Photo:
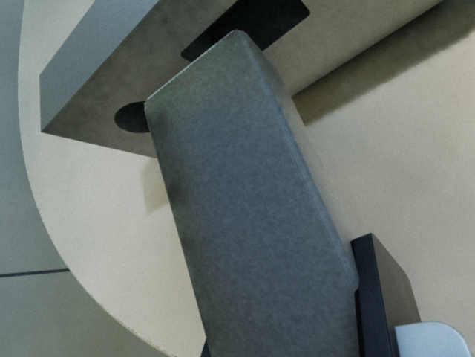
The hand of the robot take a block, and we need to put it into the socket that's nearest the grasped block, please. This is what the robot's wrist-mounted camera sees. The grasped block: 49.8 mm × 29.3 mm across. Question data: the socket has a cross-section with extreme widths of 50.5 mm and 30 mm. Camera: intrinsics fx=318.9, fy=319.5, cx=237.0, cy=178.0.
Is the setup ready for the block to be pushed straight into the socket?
No. Tilt the block's rear end 5 degrees left, pivoting on its leading end. Twist it 8 degrees counterclockwise, as seen from its rear end. Move the block 19 mm right. Then guide it straight in.
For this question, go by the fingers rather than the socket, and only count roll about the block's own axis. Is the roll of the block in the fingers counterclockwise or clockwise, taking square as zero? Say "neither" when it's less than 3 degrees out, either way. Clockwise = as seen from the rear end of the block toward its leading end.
Clockwise
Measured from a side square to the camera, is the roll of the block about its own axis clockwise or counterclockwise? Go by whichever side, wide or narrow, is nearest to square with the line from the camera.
Counterclockwise
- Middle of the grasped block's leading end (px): (208, 80)
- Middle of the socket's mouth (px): (244, 34)
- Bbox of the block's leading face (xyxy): [143, 24, 270, 120]
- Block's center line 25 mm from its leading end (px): (227, 130)
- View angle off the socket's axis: 47 degrees
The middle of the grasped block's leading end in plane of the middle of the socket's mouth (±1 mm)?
No
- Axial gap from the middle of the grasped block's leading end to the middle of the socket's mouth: 17 mm
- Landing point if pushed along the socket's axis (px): (200, 48)
